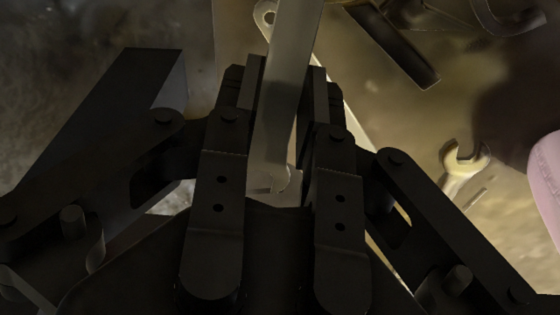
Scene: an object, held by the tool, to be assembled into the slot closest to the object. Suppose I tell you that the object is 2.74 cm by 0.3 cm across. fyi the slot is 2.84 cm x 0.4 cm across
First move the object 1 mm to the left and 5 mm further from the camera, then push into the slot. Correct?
No. Swing the object's rear end 16 degrees to the left and 11 degrees further from the camera, pivoting on its leading end. Then make that move, and slide it straight in.

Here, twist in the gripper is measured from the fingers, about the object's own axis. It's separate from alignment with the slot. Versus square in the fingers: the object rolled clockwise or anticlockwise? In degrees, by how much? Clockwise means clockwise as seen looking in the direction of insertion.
clockwise, 1 degree

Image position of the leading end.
(257, 189)

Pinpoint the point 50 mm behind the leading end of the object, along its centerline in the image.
(275, 112)

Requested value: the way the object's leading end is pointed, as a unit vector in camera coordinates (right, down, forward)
[-0.18, 0.68, 0.71]

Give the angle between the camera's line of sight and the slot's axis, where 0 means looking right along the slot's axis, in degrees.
48 degrees
